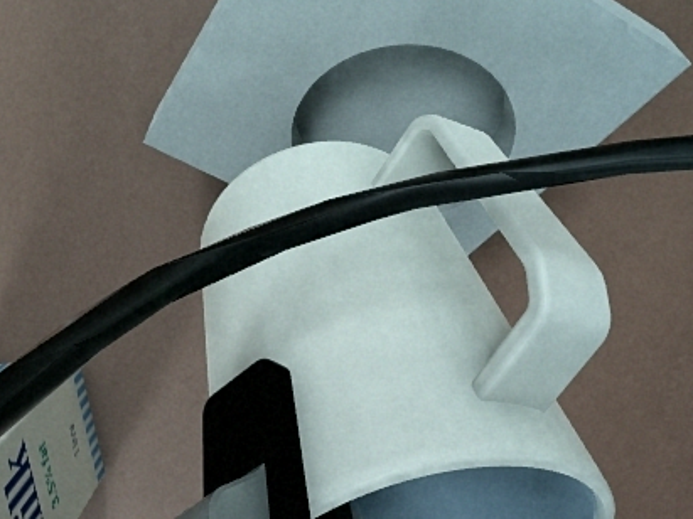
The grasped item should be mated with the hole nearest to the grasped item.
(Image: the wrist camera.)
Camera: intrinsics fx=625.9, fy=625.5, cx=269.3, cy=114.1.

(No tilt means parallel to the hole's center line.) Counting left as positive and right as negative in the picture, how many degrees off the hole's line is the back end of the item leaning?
-14°
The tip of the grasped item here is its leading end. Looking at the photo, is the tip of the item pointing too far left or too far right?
It's pointing too far left.
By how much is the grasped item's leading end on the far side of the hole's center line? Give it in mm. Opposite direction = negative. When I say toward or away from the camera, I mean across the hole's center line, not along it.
13.1
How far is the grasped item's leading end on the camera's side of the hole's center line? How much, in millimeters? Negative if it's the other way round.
-13.1
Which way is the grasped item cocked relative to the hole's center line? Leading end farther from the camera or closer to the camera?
farther
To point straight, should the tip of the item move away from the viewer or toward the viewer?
toward
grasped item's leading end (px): x=316, y=233
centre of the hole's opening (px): x=400, y=140
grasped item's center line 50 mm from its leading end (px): x=355, y=356
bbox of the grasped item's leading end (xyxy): [202, 138, 425, 312]
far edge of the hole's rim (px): x=400, y=219
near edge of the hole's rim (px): x=401, y=44
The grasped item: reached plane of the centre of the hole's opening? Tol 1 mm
no
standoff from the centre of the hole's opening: 32.9 mm
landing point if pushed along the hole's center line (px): x=318, y=170
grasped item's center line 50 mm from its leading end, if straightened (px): x=311, y=366
